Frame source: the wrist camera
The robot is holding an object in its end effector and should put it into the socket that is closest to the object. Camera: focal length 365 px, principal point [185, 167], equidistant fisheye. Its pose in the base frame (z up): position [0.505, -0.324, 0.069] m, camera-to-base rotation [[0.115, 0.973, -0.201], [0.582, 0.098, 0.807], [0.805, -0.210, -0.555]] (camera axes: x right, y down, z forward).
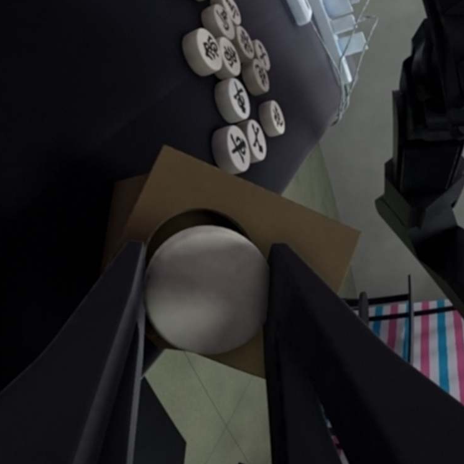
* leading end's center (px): [205, 283]
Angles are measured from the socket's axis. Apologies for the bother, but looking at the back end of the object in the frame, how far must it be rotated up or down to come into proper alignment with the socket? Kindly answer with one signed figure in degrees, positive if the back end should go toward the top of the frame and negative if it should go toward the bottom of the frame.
+8°
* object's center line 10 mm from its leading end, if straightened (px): [208, 288]
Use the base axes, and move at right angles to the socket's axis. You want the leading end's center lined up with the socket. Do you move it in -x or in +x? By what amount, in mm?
-x, 3.9 mm
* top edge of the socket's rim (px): [199, 207]
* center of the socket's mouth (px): [199, 265]
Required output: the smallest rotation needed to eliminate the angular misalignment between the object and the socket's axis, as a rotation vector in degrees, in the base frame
[0, -5, -6]
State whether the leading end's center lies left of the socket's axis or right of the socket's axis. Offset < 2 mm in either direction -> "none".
none
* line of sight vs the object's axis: 15°
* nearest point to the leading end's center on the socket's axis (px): [199, 266]
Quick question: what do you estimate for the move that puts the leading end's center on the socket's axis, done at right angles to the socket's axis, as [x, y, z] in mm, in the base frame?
[-3.9, -0.5, -0.8]
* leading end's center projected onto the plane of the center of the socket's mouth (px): [204, 281]
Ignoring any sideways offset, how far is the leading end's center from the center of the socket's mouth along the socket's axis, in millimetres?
Hard to tell from nearly end-on: about 0 to 7 mm. A look from the side would settle it.
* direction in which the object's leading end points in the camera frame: [-0.01, 0.07, 1.00]
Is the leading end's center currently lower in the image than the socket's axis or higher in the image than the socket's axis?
lower
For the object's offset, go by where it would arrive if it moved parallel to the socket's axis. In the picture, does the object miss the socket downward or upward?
It misses downward in the picture.
